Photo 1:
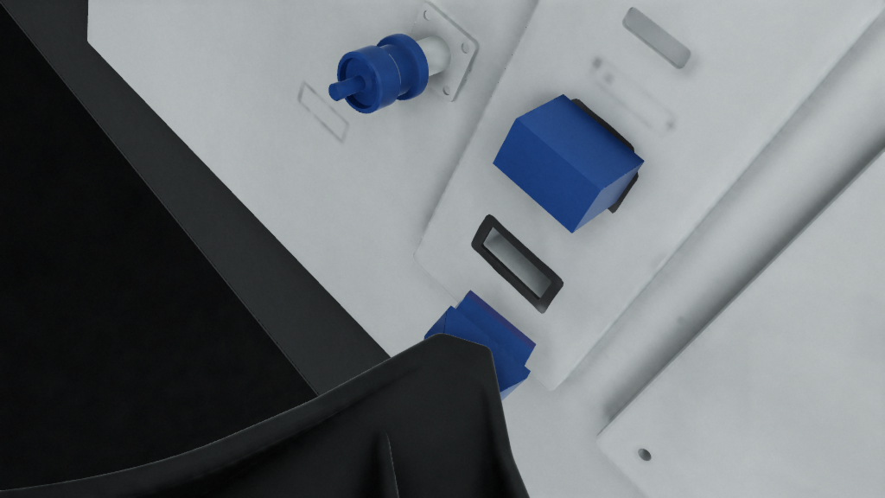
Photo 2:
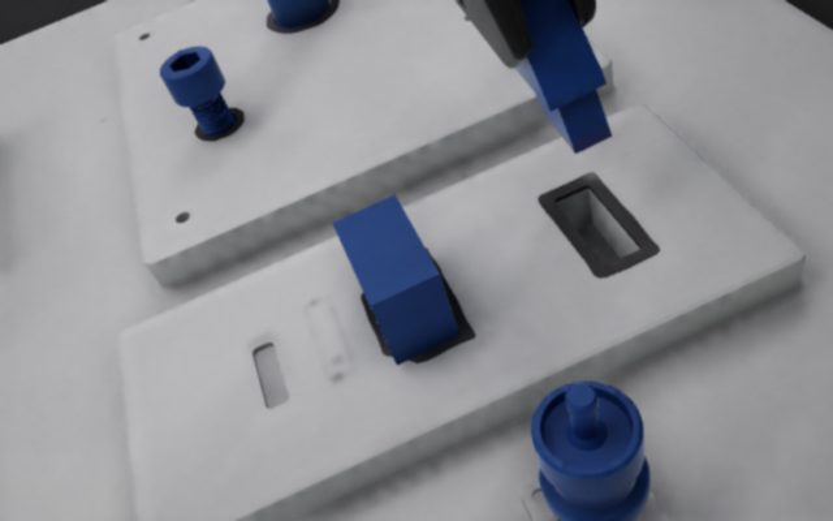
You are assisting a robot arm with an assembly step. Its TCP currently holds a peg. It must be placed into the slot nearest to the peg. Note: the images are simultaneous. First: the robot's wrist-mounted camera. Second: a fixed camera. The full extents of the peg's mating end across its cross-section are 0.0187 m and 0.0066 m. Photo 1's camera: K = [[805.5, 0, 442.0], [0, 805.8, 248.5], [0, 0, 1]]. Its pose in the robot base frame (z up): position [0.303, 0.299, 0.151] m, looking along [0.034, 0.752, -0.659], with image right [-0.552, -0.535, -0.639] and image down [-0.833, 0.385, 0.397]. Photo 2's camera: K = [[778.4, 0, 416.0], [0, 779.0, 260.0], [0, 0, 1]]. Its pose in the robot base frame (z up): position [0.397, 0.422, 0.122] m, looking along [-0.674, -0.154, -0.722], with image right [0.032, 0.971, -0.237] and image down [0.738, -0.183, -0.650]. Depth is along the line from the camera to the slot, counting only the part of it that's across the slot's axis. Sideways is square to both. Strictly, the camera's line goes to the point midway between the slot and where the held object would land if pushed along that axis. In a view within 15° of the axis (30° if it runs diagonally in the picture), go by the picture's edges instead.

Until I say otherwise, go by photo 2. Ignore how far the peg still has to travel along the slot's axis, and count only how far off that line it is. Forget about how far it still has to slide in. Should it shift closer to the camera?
Yes
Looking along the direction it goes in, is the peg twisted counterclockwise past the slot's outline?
No.
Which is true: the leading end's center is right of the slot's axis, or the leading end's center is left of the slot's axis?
Left
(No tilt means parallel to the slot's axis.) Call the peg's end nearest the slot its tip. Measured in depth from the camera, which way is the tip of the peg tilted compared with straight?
Toward the camera
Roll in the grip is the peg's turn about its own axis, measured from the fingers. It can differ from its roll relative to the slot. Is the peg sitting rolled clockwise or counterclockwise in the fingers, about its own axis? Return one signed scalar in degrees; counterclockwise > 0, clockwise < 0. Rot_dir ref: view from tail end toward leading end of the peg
-5
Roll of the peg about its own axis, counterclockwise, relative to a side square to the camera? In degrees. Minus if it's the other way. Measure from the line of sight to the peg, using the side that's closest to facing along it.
10
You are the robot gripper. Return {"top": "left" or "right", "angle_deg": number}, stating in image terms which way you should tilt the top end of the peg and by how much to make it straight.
{"top": "right", "angle_deg": 12}
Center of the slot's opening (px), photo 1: (515, 263)
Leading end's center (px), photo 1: (495, 325)
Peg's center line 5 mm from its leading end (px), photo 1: (487, 337)
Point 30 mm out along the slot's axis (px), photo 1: (432, 321)
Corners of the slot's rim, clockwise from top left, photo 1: (492, 225), (552, 281), (538, 301), (480, 245)
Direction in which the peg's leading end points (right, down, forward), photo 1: [0.41, -0.46, 0.79]
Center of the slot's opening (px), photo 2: (596, 223)
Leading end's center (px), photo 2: (575, 123)
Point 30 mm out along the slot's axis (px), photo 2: (582, 89)
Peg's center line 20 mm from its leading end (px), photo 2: (536, 20)
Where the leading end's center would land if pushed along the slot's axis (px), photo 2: (583, 191)
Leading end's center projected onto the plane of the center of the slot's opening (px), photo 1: (537, 292)
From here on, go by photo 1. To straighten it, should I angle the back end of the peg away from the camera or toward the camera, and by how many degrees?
Away from the camera, 11 degrees
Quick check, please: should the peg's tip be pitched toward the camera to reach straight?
Yes
